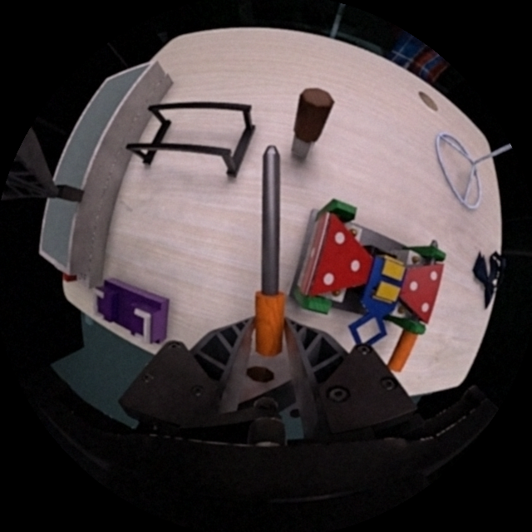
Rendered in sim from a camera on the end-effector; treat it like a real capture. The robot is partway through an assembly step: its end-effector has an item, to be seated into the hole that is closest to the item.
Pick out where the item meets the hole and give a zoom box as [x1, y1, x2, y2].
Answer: [200, 260, 340, 400]
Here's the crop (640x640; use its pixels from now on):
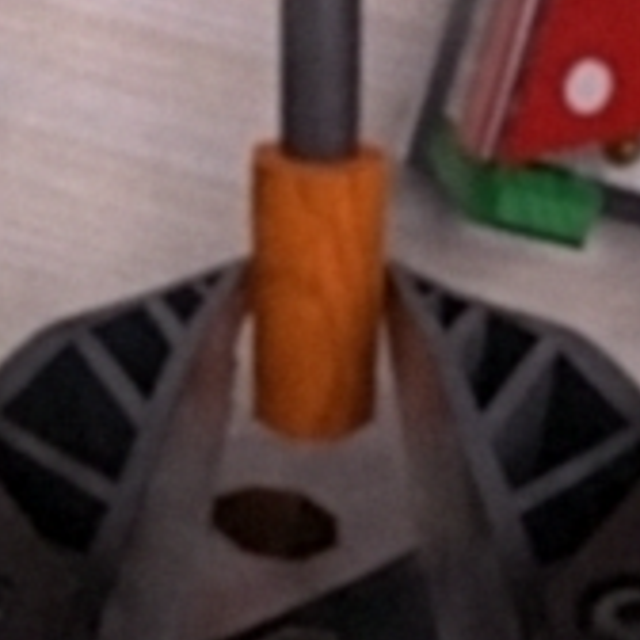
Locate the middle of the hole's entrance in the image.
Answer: [275, 521]
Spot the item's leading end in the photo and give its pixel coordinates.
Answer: [314, 408]
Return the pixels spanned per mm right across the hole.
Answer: 6.8
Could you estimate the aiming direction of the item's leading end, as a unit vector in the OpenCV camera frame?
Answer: [-0.01, 0.99, 0.16]
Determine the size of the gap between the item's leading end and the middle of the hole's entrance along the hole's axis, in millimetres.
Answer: 19
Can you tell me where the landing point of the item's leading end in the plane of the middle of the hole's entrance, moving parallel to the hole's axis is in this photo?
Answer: [288, 514]
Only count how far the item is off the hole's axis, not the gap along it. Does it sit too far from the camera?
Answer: Yes.
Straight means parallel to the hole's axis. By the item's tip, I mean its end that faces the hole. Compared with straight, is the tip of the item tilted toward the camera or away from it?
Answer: The tip is tilted 7° away from the camera.
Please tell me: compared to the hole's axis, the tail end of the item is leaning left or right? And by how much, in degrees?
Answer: 10 degrees left
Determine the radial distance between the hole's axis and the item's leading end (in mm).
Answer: 3
